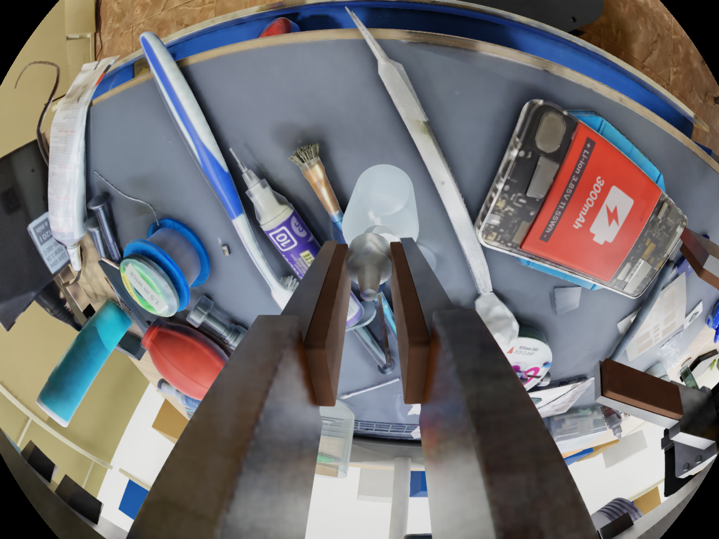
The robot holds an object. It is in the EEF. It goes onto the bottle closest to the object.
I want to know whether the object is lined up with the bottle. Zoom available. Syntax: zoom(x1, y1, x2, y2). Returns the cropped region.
zoom(290, 190, 440, 340)
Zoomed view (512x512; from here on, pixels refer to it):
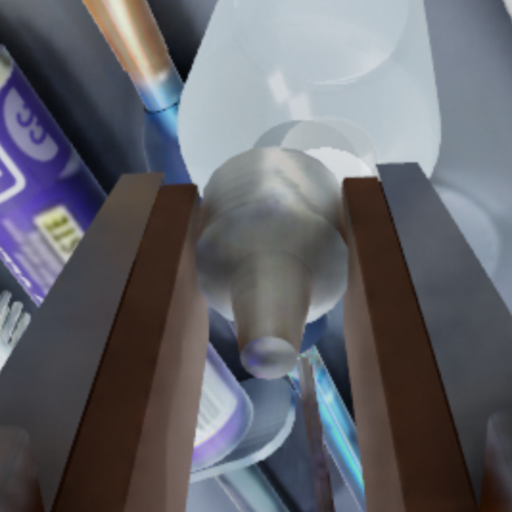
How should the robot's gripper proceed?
Swing the object's tail end 3 degrees left, pivoting on its leading end. Move the object 4.6 mm right. Then guide it straight on.
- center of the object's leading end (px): [273, 209]
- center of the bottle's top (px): [325, 193]
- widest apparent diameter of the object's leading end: 145 px
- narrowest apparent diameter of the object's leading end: 121 px
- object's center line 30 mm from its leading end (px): [265, 463]
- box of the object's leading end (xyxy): [200, 146, 345, 267]
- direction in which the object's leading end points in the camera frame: [0.05, -0.59, 0.80]
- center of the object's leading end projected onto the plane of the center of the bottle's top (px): [276, 190]
